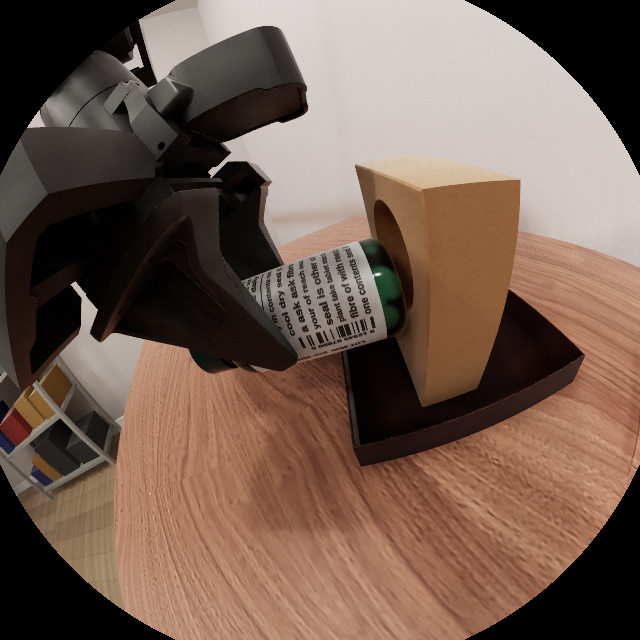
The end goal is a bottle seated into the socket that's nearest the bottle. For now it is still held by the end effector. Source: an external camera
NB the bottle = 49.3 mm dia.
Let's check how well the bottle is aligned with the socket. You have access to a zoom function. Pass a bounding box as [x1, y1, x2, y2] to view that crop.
[210, 100, 500, 390]
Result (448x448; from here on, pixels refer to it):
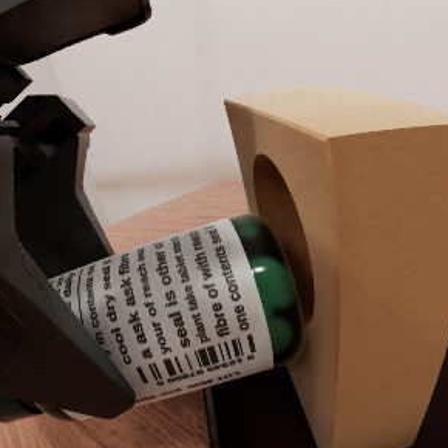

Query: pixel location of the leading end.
[281, 284]

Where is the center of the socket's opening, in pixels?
[281, 240]

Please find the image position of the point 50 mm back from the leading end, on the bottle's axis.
[132, 329]

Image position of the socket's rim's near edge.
[303, 227]

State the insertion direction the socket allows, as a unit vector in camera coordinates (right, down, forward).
[0.96, -0.26, -0.13]

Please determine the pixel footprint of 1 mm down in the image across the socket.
3.5

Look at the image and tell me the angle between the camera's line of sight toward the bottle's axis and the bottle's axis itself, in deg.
79.6°

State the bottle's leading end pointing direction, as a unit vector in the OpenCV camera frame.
[0.95, -0.28, -0.15]

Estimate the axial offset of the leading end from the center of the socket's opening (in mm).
0.8 mm

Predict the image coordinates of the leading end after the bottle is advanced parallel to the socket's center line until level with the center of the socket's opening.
[284, 283]

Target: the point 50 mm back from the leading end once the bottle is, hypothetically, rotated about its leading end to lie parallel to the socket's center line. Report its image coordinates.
[131, 325]

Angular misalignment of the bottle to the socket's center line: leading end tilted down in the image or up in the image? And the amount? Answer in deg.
Up, 1.6°

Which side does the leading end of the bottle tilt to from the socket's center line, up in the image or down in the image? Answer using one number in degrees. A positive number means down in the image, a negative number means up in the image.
-1.6

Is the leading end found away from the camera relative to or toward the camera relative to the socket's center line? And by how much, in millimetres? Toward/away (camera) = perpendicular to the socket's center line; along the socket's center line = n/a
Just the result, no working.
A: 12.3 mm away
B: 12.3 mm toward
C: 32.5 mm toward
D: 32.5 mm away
A

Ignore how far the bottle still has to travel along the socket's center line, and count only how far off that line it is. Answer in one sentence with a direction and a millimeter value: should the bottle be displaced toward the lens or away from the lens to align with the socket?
It should be displaced 12.3 mm toward the lens.
